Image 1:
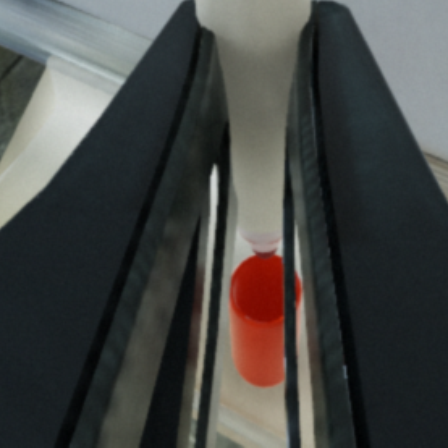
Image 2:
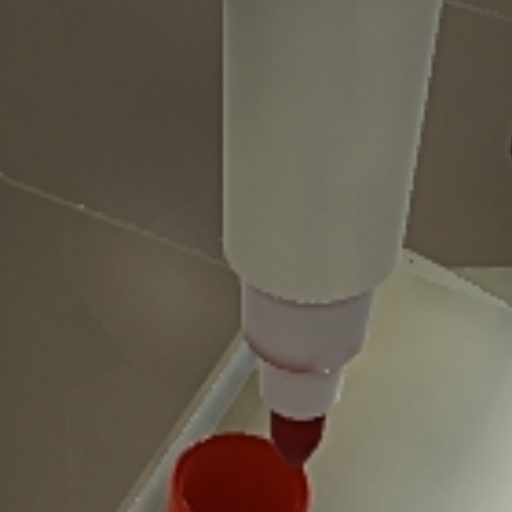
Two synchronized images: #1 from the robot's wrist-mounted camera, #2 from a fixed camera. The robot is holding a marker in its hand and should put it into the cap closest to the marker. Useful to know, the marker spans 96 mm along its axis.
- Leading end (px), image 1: [265, 253]
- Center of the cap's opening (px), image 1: [265, 288]
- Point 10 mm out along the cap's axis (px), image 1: [264, 255]
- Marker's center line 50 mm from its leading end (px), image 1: [256, 70]
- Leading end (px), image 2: [293, 461]
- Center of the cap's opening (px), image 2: [241, 484]
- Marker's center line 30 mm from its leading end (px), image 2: [322, 108]
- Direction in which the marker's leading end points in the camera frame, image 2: [0.06, 0.66, 0.75]
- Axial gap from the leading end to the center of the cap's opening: 3 mm
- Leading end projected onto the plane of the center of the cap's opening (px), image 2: [288, 487]
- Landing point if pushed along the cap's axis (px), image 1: [265, 263]
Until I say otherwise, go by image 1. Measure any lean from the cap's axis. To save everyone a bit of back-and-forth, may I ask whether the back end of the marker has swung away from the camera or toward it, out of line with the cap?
Toward
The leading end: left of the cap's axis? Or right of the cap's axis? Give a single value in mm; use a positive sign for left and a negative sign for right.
0
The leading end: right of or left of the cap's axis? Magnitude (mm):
0 mm
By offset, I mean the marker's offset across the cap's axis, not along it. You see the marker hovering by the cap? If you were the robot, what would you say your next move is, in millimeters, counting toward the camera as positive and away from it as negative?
+4 mm
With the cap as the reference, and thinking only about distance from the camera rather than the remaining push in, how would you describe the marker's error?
Further from the camera than the target
